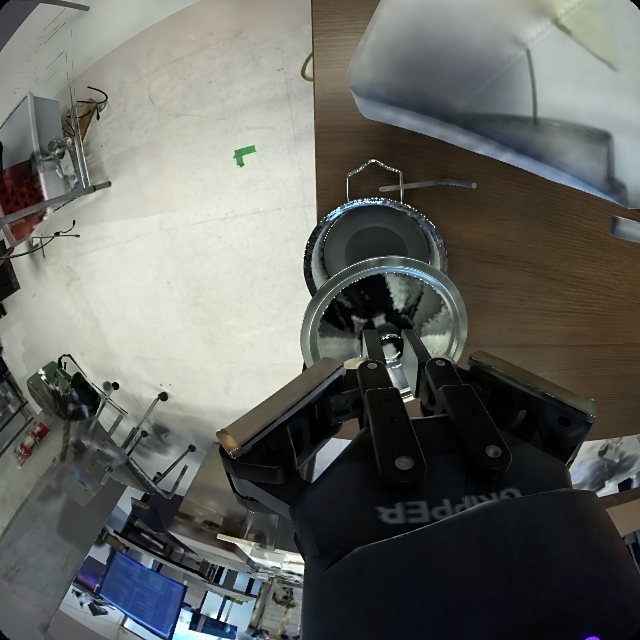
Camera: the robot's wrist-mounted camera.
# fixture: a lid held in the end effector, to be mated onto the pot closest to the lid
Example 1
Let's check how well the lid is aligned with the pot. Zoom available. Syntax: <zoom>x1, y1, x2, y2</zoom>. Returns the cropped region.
<zoom>220, 130, 590, 500</zoom>
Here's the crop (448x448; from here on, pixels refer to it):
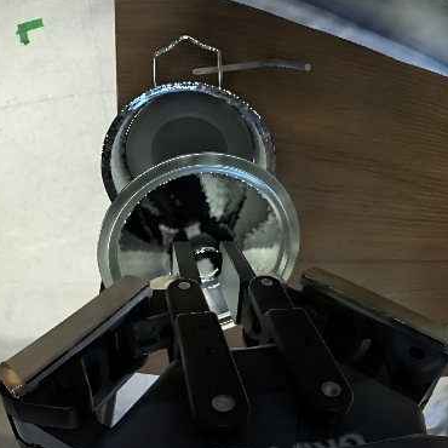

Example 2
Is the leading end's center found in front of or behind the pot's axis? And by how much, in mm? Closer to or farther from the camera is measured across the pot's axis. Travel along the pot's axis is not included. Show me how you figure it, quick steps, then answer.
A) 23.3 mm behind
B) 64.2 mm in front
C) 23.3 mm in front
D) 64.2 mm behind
Leading end at [201, 252], pot at [188, 171]
Gap along the axis ≈ 45.3 mm
Pushed straight on, it lands at [201, 209]
Its miss has a component of 37.5 px away from the viewer
Scale that way ≈ 1.61 px/mm
Offset = 37.5 / 1.61 = 23.3 mm
Answer: A

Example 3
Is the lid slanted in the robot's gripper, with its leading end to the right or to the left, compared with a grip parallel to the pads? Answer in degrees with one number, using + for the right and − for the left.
0

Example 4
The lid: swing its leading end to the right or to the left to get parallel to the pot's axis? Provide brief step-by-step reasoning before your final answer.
Leading end at [201, 252]
10 mm back along its center line: [205, 263]
If it were straight, that would be at [201, 265]
The difference has a component of 3.7 px to the right
At about 2.19 px/mm, that's 3.7 / 2.19 = 1.7 mm
Its rear end leans asin(1.7 / 10) = 10° that way, so its leading end points to the left
Answer: right

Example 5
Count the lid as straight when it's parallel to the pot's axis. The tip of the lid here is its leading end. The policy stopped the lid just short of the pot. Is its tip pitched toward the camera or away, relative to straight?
Its tip is pitched away from the camera.
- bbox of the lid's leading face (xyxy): [112, 167, 284, 321]
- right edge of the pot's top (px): [276, 174]
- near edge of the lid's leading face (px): [203, 167]
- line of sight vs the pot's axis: 21°
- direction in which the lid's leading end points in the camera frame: [0.02, -0.44, 0.90]
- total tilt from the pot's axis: 11°
